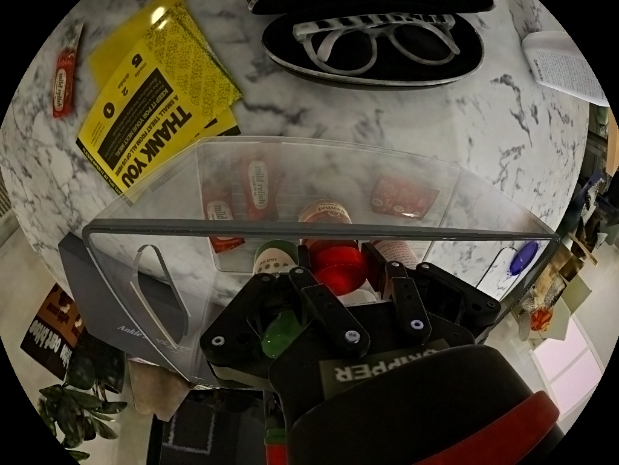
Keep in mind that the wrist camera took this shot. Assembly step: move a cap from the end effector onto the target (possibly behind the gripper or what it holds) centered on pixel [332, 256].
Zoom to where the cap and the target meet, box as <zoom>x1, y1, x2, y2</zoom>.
<zoom>270, 200, 390, 320</zoom>
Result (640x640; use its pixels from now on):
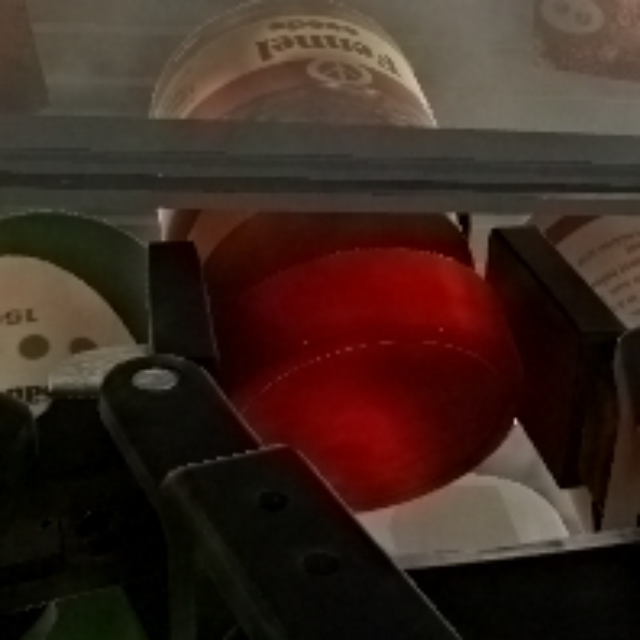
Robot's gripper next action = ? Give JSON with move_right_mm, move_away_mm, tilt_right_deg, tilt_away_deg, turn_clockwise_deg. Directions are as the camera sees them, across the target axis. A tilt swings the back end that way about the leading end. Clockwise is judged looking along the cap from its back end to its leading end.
{"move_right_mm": -0.1, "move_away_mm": -8.2, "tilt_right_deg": 1, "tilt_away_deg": -7, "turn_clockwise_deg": 0}
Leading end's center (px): [350, 357]
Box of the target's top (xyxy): [189, 185, 474, 401]
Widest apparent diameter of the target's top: 290 px
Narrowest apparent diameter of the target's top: 209 px
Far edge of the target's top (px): [359, 395]
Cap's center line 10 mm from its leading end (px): [365, 415]
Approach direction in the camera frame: [-0.10, -0.58, 0.81]
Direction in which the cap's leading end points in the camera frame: [-0.12, -0.67, 0.73]
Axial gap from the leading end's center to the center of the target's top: 3.1 mm
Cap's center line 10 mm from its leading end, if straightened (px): [364, 409]
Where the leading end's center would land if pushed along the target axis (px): [346, 342]
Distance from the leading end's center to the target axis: 8.2 mm
